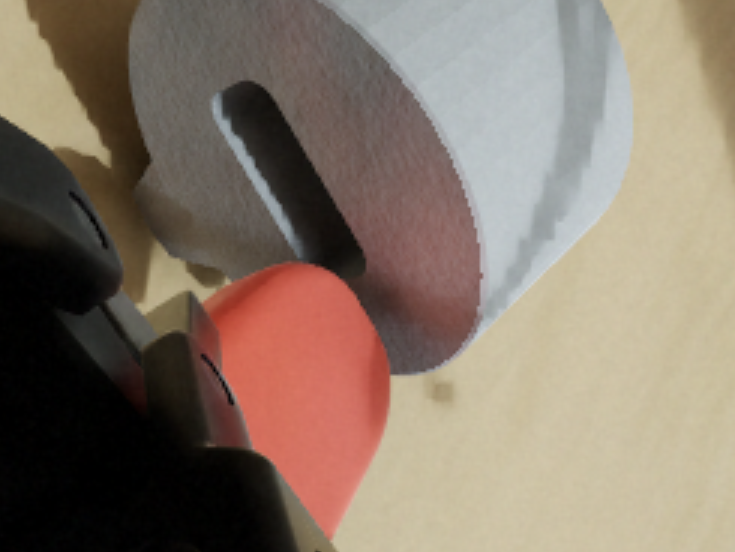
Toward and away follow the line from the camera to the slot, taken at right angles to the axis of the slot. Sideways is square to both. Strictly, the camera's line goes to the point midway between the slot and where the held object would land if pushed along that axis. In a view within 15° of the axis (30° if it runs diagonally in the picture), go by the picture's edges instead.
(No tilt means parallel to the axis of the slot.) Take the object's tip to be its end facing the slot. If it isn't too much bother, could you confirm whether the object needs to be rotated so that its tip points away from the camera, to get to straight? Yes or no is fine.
No

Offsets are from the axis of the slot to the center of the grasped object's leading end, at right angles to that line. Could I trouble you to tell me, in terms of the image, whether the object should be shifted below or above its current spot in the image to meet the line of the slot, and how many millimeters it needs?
Above, 23.0 mm

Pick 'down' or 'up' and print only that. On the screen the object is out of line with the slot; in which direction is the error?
down

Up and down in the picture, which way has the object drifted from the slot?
Down
